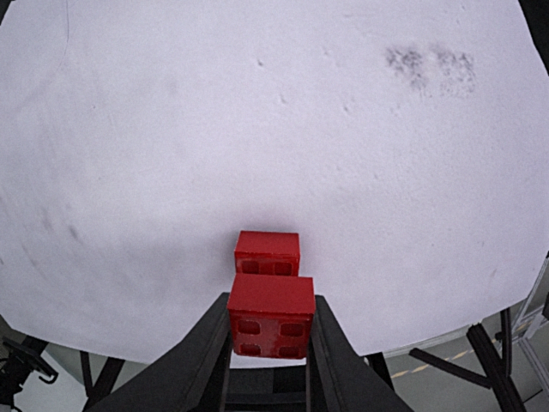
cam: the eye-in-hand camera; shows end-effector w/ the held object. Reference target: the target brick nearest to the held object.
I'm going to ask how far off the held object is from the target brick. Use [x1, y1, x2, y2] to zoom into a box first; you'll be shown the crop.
[180, 210, 350, 380]
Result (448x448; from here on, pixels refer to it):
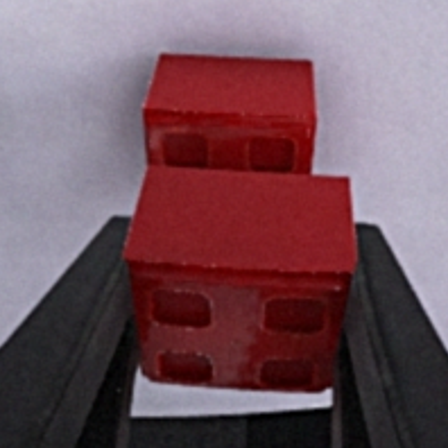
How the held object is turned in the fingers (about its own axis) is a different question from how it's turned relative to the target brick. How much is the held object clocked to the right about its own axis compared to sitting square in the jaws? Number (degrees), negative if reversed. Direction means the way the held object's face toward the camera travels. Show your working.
Across its leading end, its midline runs from x=152, y=232 to x=340, y=243
Square in the fingers, that would run from x=152, y=232 to x=340, y=244
So it's rolled about 0°
So: 0
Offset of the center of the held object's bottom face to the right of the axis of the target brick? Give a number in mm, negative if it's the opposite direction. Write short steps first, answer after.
Leading end at x=245, y=239, target brick at x=227, y=185
Gap along the axis ≈ 16.5 mm
Pushed straight on, it lands at x=250, y=174
Its miss has a component of 21.4 px to the right
Scale that way ≈ 5.44 px/mm
Offset = 21.4 / 5.44 = 3.9 mm
So: 3.9
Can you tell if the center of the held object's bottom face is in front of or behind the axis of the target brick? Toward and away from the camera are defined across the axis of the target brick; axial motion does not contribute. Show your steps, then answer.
Leading end at x=245, y=239, target brick at x=227, y=185
Gap along the axis ≈ 16.5 mm
Pushed straight on, it lands at x=250, y=174
Its miss has a component of 12.7 px toward the viewer
Scale that way ≈ 3.99 px/mm
Offset = 12.7 / 3.99 = 3.2 mm
So: In front
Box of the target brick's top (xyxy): [147, 120, 310, 240]
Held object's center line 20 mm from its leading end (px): x=237, y=339
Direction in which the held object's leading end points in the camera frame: [0.06, -0.45, 0.89]
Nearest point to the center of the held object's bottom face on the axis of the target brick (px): x=221, y=250
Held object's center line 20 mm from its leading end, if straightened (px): x=239, y=338
